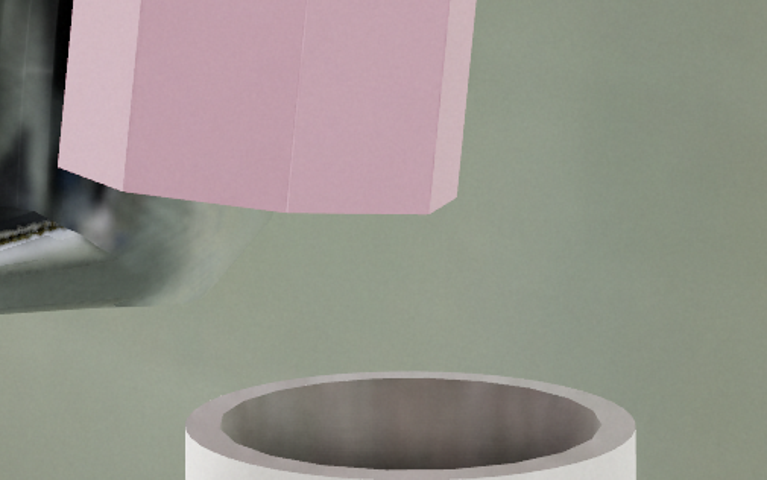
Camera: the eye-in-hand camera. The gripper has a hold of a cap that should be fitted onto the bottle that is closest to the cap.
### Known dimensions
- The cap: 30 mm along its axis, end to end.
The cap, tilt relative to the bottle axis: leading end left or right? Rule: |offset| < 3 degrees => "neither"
Left
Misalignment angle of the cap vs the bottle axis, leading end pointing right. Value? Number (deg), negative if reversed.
-6
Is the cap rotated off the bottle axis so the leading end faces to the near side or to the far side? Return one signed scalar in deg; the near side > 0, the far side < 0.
0
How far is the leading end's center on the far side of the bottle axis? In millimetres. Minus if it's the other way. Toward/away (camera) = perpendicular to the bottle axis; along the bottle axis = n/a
+11.6
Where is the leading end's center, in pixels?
x=409, y=419
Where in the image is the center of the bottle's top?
x=261, y=183
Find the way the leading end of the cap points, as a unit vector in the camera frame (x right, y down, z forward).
[0.00, -1.00, -0.01]
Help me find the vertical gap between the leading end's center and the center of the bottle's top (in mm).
13.1 mm
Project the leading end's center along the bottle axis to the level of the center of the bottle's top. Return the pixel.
x=433, y=172
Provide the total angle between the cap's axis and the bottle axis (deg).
6 degrees
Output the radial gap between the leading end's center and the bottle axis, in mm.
14.3 mm
